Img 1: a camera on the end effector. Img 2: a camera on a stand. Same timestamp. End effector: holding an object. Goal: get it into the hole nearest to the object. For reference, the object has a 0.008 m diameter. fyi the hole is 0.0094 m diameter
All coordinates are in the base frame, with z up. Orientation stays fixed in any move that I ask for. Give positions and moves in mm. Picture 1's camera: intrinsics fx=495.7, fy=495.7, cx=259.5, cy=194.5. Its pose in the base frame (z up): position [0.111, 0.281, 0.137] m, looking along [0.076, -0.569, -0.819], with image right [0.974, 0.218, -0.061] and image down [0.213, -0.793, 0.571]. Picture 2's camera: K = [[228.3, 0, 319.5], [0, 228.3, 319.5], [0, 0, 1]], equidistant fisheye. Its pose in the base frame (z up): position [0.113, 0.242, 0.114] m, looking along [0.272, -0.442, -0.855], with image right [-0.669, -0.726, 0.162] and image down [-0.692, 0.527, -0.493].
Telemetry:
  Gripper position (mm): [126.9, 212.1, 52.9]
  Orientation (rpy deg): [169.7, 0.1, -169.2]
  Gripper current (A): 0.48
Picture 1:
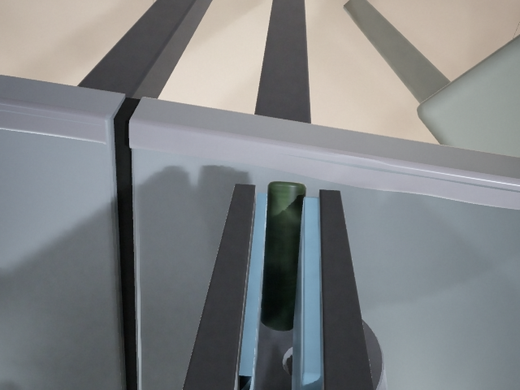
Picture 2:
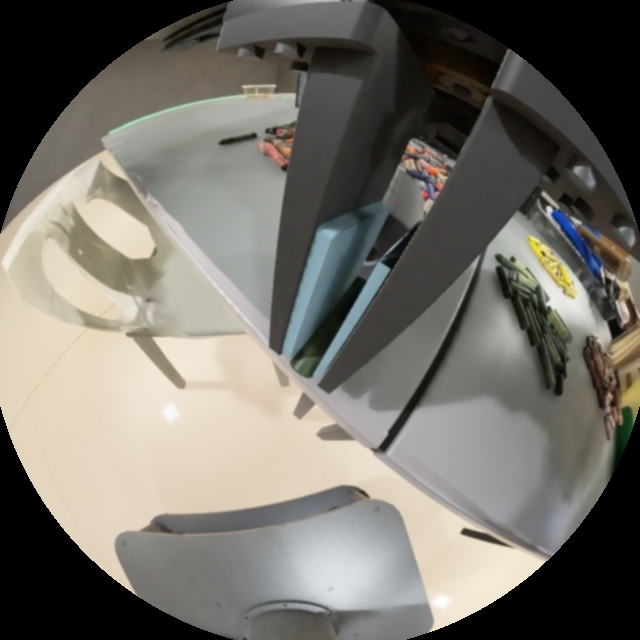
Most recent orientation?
[169.7, 0.1, -169.2]
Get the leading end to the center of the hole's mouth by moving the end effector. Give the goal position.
[134.4, 205.8, 55.6]
